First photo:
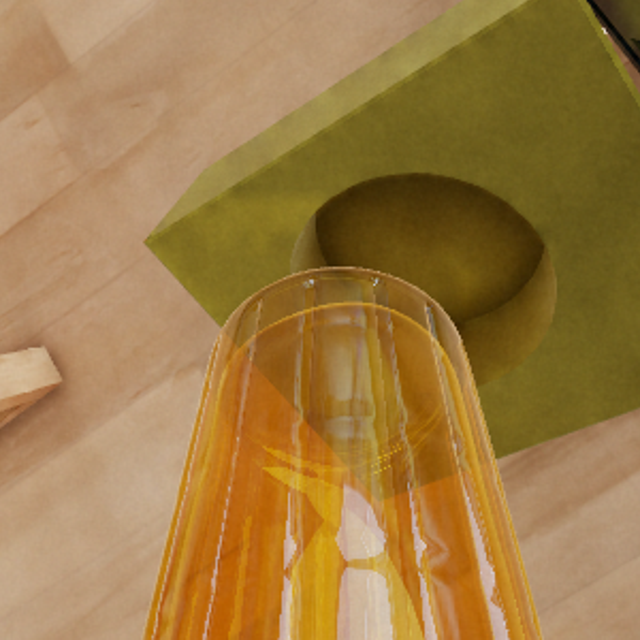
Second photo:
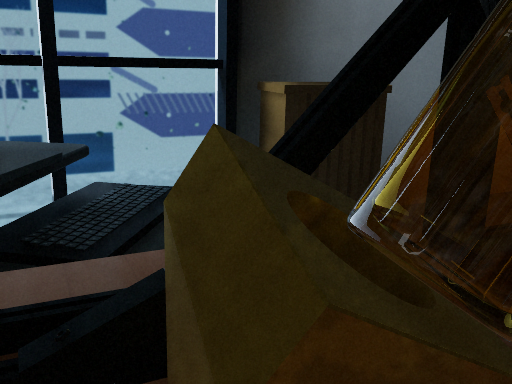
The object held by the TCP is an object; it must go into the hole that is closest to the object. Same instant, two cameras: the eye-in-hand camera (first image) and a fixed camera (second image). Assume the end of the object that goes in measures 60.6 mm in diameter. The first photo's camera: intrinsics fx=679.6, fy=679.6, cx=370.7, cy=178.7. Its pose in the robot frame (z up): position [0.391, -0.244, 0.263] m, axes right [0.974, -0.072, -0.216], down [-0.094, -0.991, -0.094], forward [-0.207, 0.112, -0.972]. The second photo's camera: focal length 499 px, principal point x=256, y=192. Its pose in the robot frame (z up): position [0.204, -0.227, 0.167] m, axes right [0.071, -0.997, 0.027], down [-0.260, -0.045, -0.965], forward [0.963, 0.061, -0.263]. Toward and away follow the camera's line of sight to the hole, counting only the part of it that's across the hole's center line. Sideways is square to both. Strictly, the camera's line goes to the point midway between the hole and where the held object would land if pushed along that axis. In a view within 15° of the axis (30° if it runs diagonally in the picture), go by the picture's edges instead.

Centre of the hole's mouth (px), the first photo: x=419, y=292
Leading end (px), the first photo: x=338, y=366
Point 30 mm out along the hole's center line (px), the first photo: x=406, y=385
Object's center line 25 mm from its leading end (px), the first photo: x=340, y=449
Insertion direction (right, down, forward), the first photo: [0.14, -0.45, 0.88]
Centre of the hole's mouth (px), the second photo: x=360, y=244
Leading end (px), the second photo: x=423, y=281
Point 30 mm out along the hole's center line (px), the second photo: x=415, y=174
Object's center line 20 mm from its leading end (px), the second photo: x=463, y=228
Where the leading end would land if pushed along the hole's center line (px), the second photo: x=410, y=297
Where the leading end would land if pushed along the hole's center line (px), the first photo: x=343, y=348

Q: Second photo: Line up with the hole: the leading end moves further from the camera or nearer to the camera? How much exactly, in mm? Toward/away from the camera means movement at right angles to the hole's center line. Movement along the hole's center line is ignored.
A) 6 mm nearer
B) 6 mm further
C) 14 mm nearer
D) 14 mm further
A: D

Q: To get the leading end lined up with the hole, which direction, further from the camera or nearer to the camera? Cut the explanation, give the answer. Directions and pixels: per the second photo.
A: Further

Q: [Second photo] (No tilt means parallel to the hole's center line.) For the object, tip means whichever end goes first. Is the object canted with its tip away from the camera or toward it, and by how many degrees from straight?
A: Tip toward the camera, 11.1°

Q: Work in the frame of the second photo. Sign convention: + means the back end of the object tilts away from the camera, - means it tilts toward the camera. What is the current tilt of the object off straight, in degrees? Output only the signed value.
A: +11.1

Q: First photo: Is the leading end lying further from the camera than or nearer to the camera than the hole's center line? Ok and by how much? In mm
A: 22 mm further
